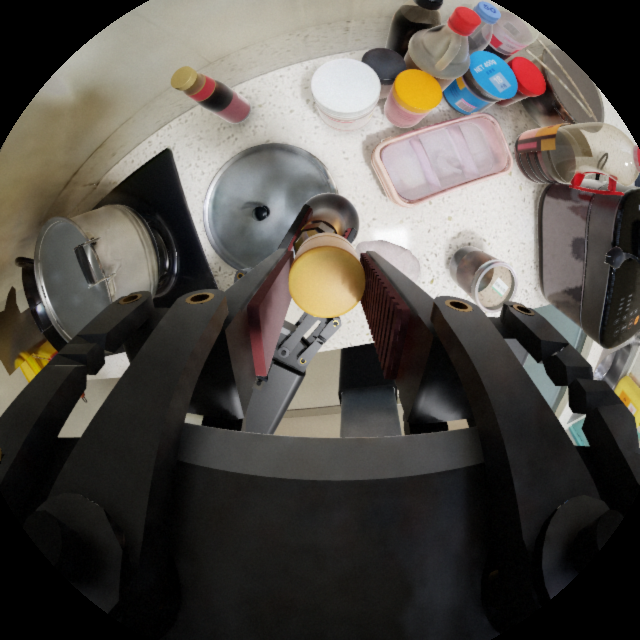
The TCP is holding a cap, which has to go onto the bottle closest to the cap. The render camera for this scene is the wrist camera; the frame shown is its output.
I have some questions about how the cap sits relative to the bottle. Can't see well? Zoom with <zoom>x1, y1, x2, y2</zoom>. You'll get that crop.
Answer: <zoom>270, 200, 390, 320</zoom>
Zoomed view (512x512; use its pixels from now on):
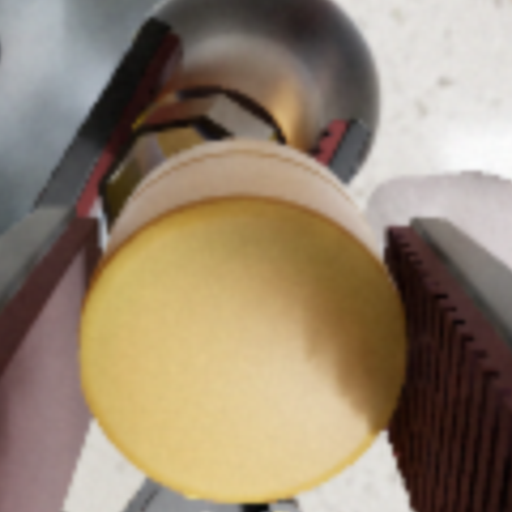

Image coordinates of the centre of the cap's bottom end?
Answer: x=241, y=264

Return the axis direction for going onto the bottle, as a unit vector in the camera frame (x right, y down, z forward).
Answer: [0.10, -0.47, 0.88]

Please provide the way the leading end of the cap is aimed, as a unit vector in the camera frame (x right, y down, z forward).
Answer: [0.02, -0.51, 0.86]

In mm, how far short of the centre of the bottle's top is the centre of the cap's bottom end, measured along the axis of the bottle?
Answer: Hard to tell from nearly end-on: probably 19 to 36 mm. A look from the side would settle it.

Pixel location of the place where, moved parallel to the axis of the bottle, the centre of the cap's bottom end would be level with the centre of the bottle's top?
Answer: x=255, y=214

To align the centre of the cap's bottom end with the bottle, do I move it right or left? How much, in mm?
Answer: Left, 10.7 mm

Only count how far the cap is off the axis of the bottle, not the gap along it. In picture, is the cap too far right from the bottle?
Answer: Yes

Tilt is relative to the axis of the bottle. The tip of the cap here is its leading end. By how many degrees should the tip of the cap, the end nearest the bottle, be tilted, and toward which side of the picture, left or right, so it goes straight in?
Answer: 4° to the right

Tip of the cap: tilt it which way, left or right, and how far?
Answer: 4° to the right

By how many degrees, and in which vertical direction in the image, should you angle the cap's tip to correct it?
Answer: 3° down

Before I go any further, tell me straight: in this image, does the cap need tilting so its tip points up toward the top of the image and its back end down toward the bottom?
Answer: No
